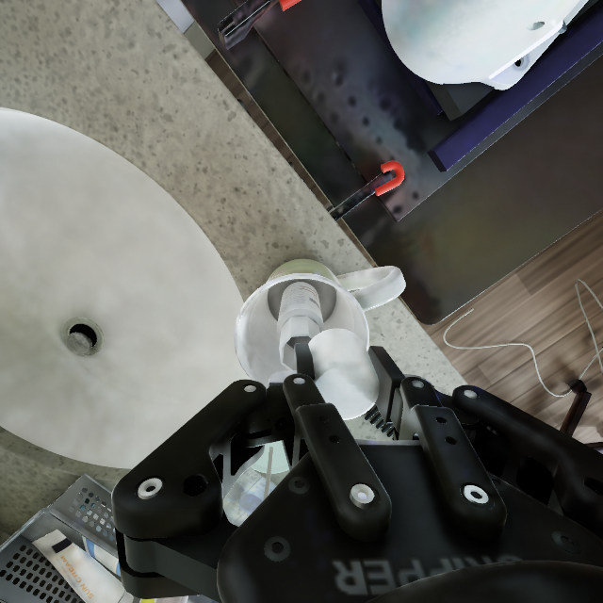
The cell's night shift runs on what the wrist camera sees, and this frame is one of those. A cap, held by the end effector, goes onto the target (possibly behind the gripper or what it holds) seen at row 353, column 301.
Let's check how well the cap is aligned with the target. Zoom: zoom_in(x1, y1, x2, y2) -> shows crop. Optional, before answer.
zoom_in(240, 230, 420, 410)
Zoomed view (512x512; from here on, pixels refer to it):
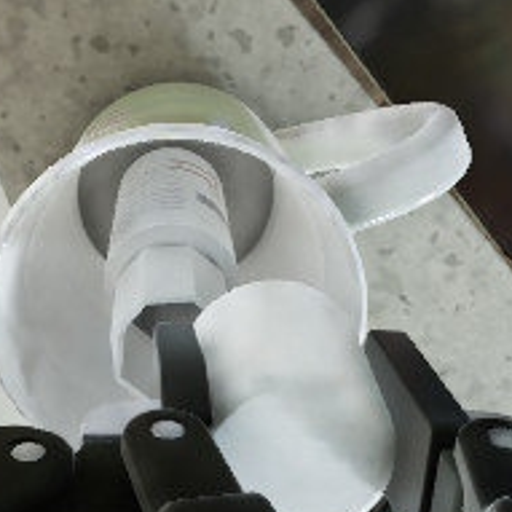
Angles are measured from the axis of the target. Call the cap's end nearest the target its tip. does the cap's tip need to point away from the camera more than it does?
yes
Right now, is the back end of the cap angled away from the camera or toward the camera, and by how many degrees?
Away from the camera, 3 degrees
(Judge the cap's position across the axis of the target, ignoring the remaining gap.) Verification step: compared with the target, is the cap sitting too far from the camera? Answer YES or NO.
NO
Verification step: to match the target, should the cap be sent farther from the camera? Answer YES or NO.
YES
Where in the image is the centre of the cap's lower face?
[269, 356]
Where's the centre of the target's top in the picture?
[173, 352]
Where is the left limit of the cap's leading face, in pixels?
[182, 368]
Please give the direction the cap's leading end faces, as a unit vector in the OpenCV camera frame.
[-0.04, -0.34, 0.94]
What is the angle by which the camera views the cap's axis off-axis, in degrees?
30 degrees
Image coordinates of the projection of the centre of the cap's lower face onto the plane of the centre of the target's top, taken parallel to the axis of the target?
[257, 309]
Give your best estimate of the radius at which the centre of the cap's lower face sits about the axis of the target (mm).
21.0 mm
